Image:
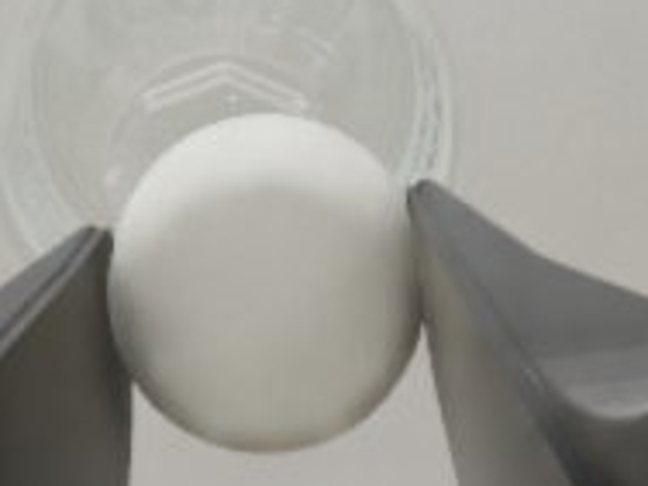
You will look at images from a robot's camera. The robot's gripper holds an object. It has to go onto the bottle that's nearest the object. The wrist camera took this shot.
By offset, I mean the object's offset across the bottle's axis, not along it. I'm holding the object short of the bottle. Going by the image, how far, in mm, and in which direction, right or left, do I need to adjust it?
4 mm, left
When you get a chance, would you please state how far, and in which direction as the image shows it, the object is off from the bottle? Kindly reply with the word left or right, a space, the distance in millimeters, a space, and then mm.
right 4 mm
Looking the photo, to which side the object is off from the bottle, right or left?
Right
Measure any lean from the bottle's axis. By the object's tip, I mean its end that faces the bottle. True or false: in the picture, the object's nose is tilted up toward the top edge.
True
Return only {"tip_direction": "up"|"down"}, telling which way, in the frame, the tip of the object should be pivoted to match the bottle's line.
{"tip_direction": "down"}
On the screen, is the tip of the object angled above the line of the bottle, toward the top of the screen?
Yes
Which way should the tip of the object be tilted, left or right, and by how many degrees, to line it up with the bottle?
Left, 2 degrees
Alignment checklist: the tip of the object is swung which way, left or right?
right
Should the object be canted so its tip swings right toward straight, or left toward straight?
Left
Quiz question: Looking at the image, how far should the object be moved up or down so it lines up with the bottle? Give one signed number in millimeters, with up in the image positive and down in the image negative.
+6 mm
